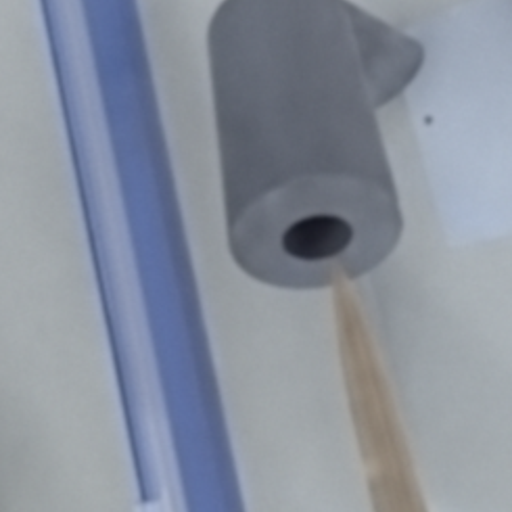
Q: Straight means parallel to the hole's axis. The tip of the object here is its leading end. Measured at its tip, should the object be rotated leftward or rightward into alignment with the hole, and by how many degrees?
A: Rightward, 2°
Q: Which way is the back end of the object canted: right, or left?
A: It's canted right.
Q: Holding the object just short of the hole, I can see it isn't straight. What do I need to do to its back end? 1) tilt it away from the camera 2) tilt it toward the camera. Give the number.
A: 1
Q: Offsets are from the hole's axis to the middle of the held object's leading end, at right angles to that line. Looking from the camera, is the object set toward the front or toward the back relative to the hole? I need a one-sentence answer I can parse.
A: It is set toward the front.
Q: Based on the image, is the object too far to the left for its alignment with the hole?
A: No
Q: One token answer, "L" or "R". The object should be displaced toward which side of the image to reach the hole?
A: L
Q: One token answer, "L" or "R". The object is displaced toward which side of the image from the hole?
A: R
